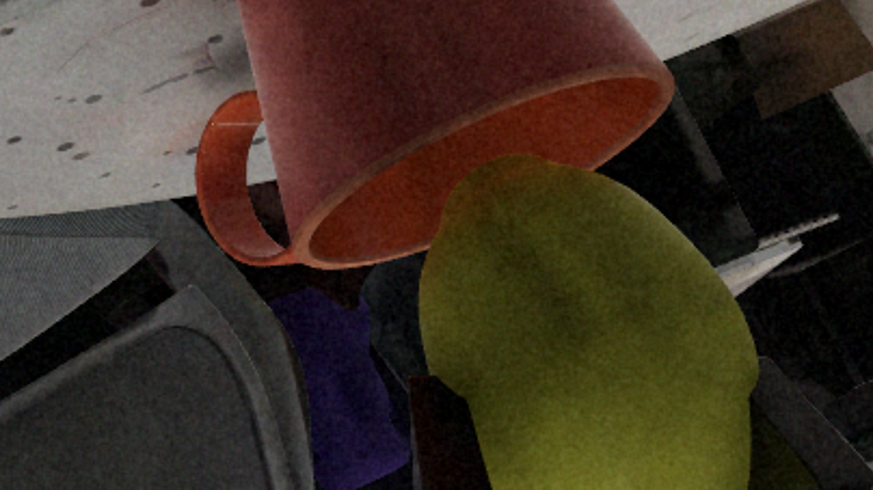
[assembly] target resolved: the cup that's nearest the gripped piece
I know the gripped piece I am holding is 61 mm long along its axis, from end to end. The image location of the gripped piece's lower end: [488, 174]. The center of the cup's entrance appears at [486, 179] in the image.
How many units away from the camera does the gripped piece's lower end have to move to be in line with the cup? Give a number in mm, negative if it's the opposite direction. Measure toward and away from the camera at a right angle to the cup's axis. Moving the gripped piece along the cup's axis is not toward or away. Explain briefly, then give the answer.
Leading end at [488, 174], cup at [486, 179]
Gap along the axis ≈ 0.6 mm
Pushed straight in, it lands at [486, 170]
Its miss has a component of 8.1 px closer to the camera
Scale that way ≈ 1.8 px/mm
Offset = 8.1 / 1.8 = 4.5 mm
=> +4.5
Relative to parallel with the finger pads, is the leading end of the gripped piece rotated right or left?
Left
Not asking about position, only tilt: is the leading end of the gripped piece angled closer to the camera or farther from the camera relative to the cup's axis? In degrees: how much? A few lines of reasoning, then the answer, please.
If it were straight, the gripped piece would be seen about 75° from end-on
It's seen about 64° from end-on
Its tail end leans 75 - 64 = 11° closer to the camera, so its leading end points farther from the camera
=> 11° farther
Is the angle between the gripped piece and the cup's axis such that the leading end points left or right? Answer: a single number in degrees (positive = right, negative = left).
-2
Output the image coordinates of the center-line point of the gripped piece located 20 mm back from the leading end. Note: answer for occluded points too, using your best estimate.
[552, 295]
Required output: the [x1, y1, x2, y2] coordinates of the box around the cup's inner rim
[311, 79, 661, 264]
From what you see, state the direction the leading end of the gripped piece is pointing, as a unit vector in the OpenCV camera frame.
[-0.36, -0.79, 0.49]
